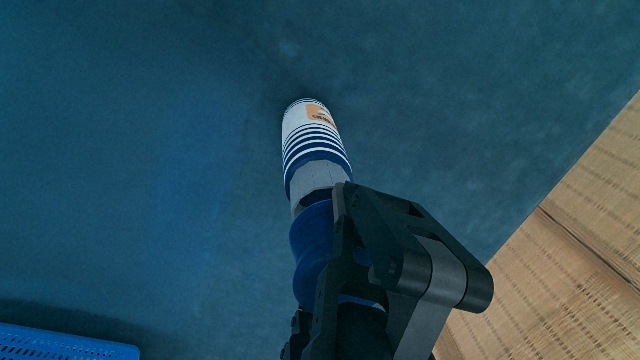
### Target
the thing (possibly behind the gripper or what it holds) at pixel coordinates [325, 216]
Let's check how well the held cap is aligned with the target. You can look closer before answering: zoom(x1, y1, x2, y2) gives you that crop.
zoom(260, 160, 400, 300)
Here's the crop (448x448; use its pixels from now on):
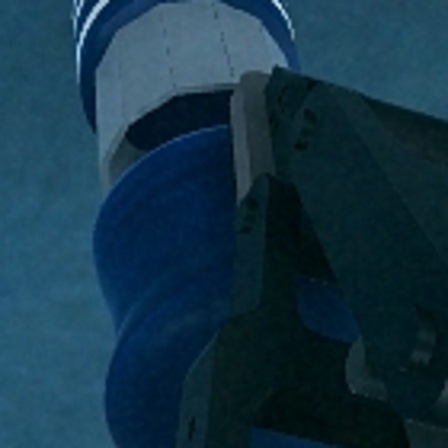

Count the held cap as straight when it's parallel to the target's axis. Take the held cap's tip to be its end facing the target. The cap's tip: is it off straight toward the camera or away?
Toward, by 3°.

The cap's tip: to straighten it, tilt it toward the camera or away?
Away, by 3°.

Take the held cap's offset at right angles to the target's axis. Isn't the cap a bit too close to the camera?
No

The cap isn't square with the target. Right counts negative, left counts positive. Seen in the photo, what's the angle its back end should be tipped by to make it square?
4°

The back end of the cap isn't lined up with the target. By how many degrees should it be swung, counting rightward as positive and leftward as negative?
-4°
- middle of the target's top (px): (210, 179)
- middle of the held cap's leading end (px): (224, 236)
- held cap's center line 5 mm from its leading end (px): (230, 254)
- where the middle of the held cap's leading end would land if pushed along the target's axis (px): (217, 200)
